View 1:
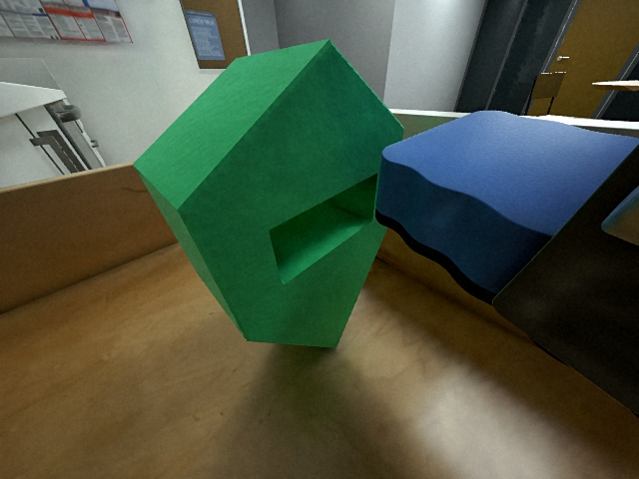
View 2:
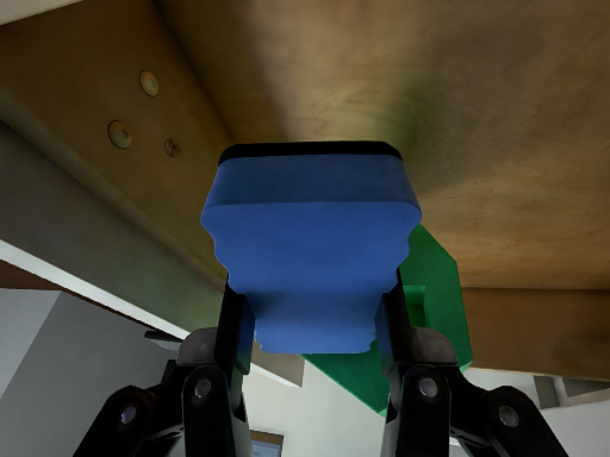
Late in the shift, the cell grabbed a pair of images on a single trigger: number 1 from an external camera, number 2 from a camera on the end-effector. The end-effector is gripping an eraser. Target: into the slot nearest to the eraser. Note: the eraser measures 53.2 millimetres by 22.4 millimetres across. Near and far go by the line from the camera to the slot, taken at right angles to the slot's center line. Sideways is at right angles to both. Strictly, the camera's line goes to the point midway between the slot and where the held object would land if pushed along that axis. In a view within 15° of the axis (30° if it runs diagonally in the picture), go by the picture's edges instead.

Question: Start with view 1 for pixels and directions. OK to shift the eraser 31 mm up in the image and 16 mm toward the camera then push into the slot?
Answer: Not yet. That move goes the wrong way. Swing the eraser's tail end 12.0° up in the image and 8.6° away from the camera, pivoting on its leading end. Roll it 6.5° clockwise, as seen from its tail end. Shift the eraser 31 mm down in the image and 16 mm toward the camera. Then guide it straight in.
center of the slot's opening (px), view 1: (334, 224)
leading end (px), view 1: (423, 160)
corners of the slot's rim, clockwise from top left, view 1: (268, 230), (378, 172), (372, 220), (282, 286)
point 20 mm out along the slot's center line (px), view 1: (380, 246)
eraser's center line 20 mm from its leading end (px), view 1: (480, 184)
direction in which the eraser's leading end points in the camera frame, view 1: [-0.52, -0.58, 0.62]
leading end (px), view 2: (315, 331)
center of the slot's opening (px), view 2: (375, 305)
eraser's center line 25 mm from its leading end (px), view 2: (314, 310)
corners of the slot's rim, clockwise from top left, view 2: (329, 286), (425, 285), (430, 328), (326, 325)
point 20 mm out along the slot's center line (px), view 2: (371, 292)
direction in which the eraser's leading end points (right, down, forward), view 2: [0.04, 0.63, 0.78]
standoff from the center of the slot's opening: 17 mm
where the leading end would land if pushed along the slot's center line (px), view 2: (322, 339)
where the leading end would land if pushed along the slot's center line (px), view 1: (382, 152)
